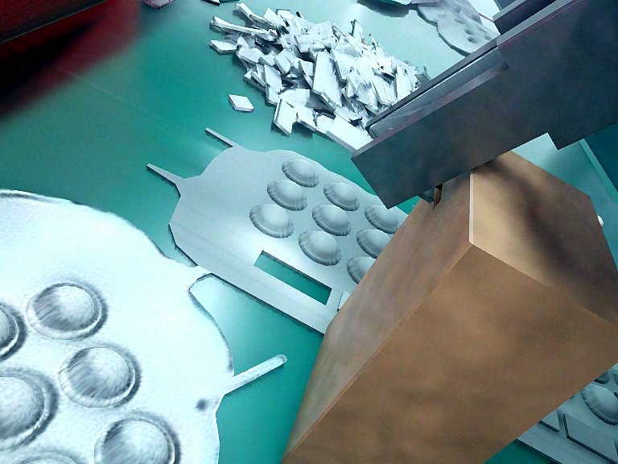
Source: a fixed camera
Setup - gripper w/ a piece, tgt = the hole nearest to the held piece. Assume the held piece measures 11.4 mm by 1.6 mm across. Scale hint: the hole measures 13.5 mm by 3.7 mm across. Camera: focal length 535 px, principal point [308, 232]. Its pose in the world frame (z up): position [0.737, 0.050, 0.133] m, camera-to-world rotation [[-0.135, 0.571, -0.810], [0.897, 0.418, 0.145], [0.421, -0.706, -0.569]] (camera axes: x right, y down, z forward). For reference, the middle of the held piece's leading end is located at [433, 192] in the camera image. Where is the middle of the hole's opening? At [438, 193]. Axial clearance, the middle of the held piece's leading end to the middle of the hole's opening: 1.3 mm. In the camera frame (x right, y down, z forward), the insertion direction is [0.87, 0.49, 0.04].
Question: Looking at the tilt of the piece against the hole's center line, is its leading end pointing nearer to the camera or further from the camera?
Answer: Further
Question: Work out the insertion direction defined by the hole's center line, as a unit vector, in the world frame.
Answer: [0.13, 0.99, 0.00]
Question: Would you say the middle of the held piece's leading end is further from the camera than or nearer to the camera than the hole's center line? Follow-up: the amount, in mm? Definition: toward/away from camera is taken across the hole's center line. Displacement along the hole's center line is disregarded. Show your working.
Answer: Leading end at [433, 192], hole at [438, 193]
Gap along the axis ≈ 1.3 mm
Pushed straight in, it lands at [437, 195]
Its miss has a component of 0.5 px nearer to the camera
Scale that way ≈ 0.8 px/mm
Offset = 0.5 / 0.8 = 0.6 mm
Answer: 0.6 mm nearer
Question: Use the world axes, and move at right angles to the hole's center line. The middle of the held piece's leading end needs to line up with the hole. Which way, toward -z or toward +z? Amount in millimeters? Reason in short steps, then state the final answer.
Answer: Move toward the bottom of the picture ≈ -0.5 mm, along [0.41, -0.05, -0.91]
Move further from the camera ≈ 0.6 mm, along [-0.90, 0.12, -0.41]
z: -0.5 × -0.91 + 0.6 × -0.41 = 0.2 mm
Answer: 0.2 mm +z
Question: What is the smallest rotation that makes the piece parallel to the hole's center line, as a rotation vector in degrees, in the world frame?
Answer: [4, -1, -1]
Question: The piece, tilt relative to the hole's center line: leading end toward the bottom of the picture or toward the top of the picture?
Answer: Down
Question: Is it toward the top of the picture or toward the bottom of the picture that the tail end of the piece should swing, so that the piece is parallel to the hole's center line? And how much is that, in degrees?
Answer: 4° down
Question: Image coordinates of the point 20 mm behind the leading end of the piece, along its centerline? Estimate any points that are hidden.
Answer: [370, 150]
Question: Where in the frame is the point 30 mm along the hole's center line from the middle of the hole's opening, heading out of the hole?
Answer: [339, 136]
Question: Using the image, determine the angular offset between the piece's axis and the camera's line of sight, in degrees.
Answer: 76
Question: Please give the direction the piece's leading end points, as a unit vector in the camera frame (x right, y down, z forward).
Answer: [0.84, 0.54, 0.09]
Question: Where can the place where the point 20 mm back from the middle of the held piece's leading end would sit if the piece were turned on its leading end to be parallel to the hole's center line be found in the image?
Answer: [367, 154]
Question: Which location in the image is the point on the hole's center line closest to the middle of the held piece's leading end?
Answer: [433, 190]
